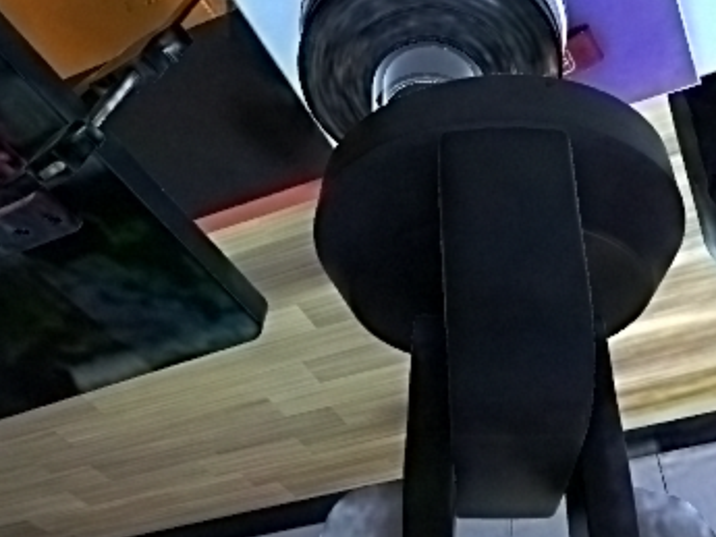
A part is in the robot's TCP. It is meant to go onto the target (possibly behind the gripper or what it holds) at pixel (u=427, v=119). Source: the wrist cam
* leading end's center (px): (495,198)
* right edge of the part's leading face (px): (667,197)
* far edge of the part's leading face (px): (487,287)
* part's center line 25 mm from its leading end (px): (502,303)
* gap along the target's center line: 28 mm
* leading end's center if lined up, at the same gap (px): (421,195)
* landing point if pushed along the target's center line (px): (490,123)
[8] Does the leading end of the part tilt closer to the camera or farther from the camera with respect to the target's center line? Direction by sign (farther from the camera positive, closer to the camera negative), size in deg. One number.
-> -10
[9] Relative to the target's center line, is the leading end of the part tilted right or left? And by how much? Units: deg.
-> 1 degree left
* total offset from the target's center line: 16 mm
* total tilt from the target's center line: 10 degrees
